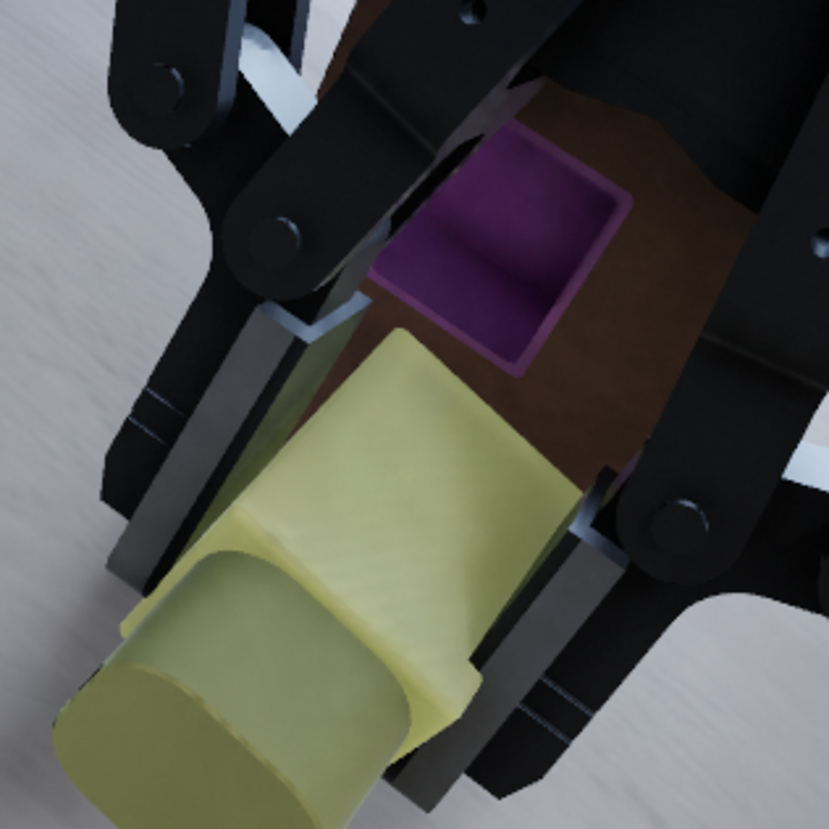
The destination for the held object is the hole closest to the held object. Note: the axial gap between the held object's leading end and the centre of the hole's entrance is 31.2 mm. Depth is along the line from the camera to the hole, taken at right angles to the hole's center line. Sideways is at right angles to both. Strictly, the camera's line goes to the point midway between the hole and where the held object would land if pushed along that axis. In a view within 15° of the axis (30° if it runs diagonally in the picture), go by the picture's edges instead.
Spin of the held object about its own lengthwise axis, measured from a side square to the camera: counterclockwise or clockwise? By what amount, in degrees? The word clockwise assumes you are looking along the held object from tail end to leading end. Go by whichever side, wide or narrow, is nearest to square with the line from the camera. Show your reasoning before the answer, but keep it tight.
Across its leading end, its midline runs from (335, 391) to (522, 565)
Square to the camera, that would run from (328, 400) to (530, 558)
So it's rolled about 7° clockwise
So: 7° clockwise
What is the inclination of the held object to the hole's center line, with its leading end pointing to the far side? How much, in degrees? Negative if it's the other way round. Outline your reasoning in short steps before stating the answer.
If it were straight, the held object would be seen about 46° from end-on
It's seen about 45° from end-on
Its tail end leans 46 - 45 = 1° to the near side, so its leading end points to the far side
So: 1
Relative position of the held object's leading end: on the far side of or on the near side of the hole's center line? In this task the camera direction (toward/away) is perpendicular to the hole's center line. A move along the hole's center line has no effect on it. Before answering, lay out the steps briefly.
Leading end at (428, 478), hole at (463, 220)
Gap along the axis ≈ 31.2 mm
Pushed straight in, it lands at (532, 346)
Its miss has a component of 52.2 px to the far side
Scale that way ≈ 5.93 px/mm
Offset = 52.2 / 5.93 = 8.8 mm
So: far side
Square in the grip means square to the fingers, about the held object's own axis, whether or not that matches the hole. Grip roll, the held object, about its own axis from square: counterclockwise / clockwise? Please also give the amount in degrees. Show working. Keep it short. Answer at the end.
Across its leading end, its midline runs from (335, 391) to (522, 565)
Square in the fingers, that would run from (325, 404) to (534, 554)
So it's rolled about 10° clockwise
So: 10° clockwise
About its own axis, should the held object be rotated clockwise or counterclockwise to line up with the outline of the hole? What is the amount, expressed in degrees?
11° counterclockwise
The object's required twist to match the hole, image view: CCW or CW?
CCW
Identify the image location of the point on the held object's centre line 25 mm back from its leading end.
(328, 605)
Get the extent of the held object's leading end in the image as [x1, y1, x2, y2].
[277, 322, 599, 618]
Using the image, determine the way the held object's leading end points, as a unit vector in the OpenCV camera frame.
[0.52, -0.52, 0.67]
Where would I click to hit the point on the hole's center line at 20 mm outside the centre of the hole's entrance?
(392, 295)
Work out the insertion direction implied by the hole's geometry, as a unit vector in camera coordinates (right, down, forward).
[0.53, -0.53, 0.67]
